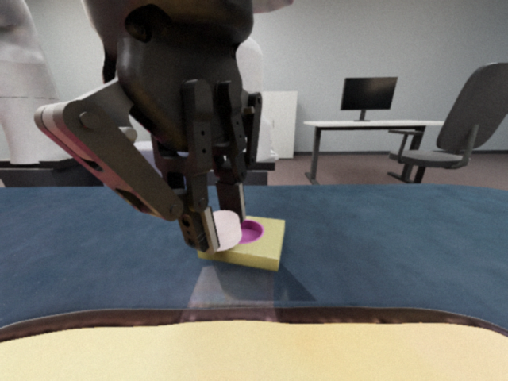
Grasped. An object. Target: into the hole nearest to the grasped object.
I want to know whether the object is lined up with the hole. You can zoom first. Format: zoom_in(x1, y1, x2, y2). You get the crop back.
zoom_in(140, 180, 270, 310)
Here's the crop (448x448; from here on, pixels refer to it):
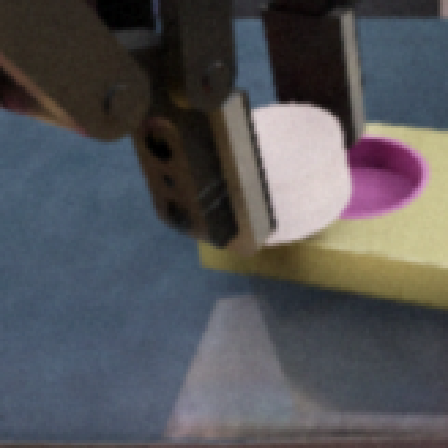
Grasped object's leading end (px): (285,195)
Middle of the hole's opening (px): (357,172)
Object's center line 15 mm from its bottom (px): (274,145)
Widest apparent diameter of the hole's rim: 131 px
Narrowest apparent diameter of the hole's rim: 76 px
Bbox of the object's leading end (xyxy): [218, 155, 351, 244]
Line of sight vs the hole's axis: 55.7 degrees
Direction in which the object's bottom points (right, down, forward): [0.10, 0.89, 0.44]
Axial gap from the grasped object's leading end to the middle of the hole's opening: 3.1 mm
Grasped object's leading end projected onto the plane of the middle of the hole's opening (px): (286,206)
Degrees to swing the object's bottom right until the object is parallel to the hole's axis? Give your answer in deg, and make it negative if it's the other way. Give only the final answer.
-5.3
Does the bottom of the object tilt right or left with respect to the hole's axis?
Right
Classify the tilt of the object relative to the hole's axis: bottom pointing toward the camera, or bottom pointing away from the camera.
Away
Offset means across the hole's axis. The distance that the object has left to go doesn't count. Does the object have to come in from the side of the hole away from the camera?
No
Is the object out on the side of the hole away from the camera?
No
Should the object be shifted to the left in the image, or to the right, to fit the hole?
It should be shifted to the right.
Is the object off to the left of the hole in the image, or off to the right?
It's off to the left.
